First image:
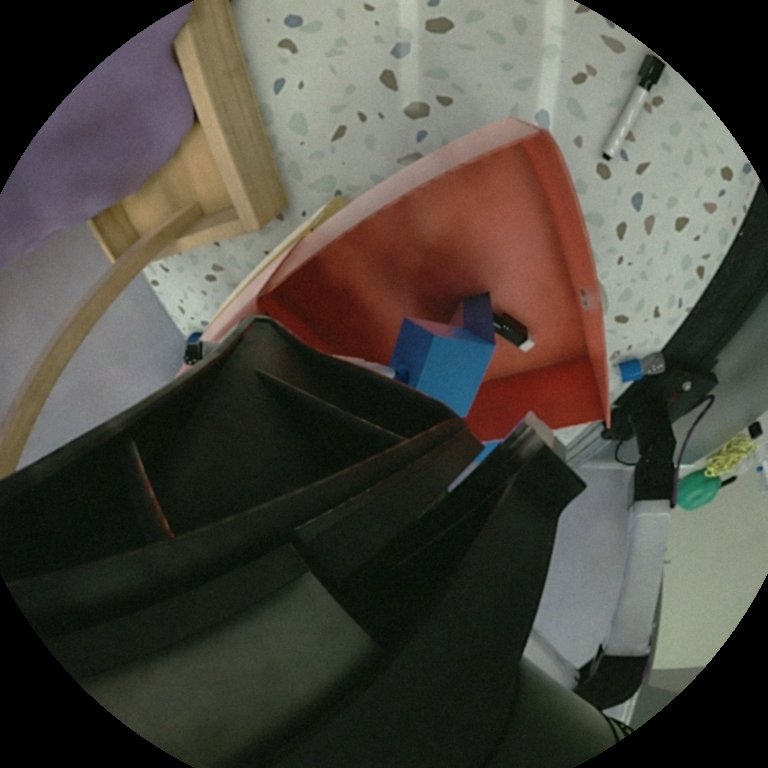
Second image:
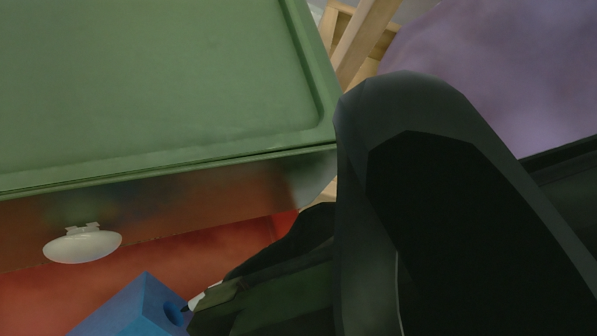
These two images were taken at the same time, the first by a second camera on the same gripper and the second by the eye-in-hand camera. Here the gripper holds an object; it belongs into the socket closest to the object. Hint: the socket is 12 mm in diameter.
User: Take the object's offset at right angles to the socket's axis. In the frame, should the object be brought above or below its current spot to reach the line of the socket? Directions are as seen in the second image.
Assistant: Above
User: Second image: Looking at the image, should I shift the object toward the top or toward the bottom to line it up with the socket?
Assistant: Shift it toward the top of the image.
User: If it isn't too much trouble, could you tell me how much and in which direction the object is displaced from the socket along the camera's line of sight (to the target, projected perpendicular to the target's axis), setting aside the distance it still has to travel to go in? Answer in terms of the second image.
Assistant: 1.6 mm away from the camera
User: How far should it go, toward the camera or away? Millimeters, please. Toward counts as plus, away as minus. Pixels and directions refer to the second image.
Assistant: +1.6 mm
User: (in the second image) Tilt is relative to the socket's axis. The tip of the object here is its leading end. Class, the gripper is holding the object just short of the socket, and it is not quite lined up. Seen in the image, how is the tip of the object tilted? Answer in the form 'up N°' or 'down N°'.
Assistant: up 11.7°
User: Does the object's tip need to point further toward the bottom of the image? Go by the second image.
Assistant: Yes
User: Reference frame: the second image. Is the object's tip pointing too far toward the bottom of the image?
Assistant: No
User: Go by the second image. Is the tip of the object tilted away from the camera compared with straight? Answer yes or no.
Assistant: yes
